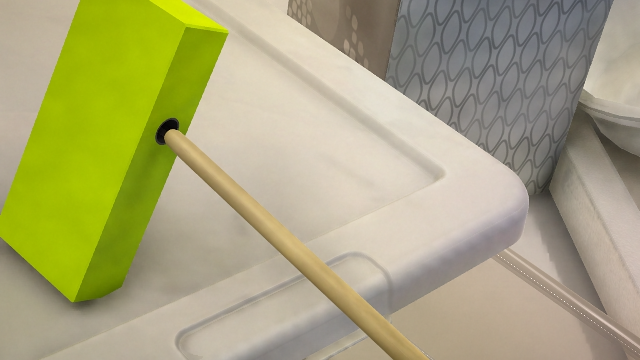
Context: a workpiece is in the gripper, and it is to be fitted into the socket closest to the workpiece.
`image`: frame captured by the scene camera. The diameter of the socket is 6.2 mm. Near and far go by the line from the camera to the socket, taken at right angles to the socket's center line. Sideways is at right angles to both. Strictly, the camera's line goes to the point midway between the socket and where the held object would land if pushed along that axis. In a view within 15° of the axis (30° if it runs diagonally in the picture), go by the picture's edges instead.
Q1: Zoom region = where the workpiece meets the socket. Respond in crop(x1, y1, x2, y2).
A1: crop(90, 80, 230, 220)
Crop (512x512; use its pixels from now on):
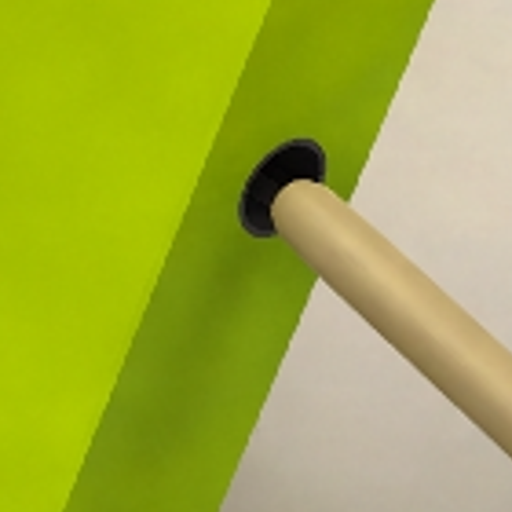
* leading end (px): (291, 200)
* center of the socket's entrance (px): (282, 188)
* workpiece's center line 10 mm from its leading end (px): (391, 294)
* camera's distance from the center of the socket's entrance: 23.5 cm
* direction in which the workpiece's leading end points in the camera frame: [-0.68, -0.59, 0.44]
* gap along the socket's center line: 2.8 mm
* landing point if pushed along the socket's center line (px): (261, 178)
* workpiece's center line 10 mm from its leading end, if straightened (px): (399, 280)

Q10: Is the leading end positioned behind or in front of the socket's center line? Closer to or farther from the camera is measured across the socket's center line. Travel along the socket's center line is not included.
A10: in front

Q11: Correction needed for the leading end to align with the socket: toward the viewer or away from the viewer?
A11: away

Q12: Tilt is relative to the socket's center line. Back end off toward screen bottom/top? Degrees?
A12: Toward screen bottom, 6°

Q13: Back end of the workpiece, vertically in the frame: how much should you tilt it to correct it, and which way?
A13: 6°, up
